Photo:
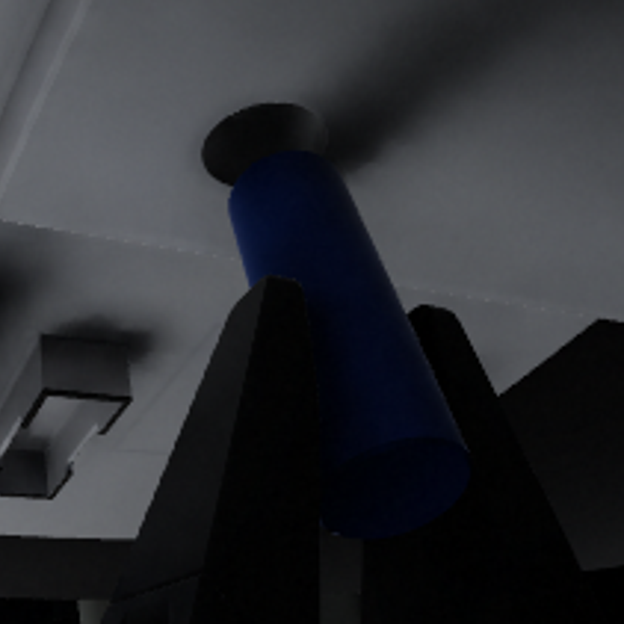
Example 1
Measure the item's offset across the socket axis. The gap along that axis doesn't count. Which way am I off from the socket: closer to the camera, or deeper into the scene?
Deeper into the scene.
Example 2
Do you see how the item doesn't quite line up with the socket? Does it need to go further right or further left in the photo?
It needs to go further left.
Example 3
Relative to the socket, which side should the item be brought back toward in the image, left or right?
Left
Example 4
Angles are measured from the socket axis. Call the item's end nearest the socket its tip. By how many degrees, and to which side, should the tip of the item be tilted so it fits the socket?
4° to the right
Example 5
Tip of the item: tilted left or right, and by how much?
Left by 4°
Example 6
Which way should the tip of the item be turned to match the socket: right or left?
Right
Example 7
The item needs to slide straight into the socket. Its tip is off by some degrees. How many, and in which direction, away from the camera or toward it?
15 degrees, away from the camera.
